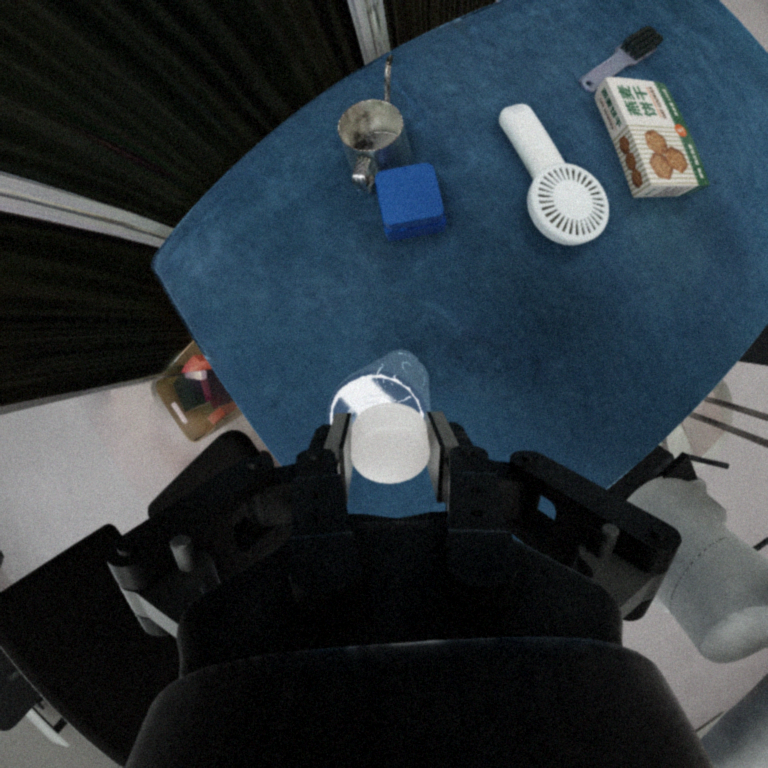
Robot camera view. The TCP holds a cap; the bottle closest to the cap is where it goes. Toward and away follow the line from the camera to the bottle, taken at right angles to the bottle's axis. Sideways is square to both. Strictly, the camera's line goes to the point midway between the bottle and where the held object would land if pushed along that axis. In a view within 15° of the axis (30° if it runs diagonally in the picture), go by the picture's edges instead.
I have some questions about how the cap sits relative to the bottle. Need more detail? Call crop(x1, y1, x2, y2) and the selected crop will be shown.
crop(340, 330, 520, 510)
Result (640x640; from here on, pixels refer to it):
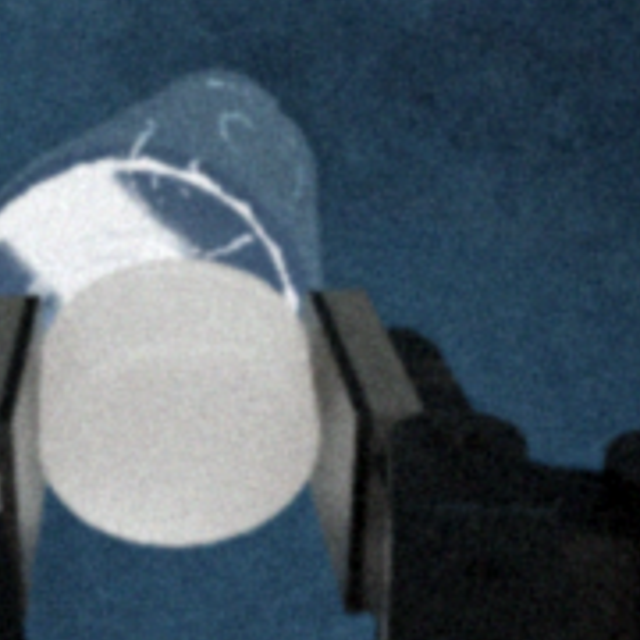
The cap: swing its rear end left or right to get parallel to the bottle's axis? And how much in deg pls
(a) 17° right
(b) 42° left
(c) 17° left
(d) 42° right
c
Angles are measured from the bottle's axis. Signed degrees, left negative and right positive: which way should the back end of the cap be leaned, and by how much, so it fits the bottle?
-17°
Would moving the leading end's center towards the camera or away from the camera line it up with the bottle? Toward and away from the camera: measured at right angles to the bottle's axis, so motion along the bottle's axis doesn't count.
Away
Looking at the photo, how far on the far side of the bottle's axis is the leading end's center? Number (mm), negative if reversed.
-9.6
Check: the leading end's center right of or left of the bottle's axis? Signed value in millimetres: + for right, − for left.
7.6
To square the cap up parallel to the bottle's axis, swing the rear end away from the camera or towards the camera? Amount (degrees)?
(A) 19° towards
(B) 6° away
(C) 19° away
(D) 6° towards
A
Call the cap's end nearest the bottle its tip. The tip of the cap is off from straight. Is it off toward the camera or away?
toward
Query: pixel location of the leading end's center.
(174, 368)
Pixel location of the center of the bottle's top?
(121, 343)
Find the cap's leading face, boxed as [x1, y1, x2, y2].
[39, 257, 309, 466]
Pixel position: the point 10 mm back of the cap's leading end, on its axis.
(178, 425)
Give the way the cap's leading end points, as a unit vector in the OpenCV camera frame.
[-0.03, -0.53, 0.85]
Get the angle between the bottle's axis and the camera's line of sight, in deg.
17
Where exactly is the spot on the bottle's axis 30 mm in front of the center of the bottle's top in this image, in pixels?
(86, 405)
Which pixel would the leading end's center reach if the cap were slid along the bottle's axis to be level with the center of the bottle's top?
(198, 307)
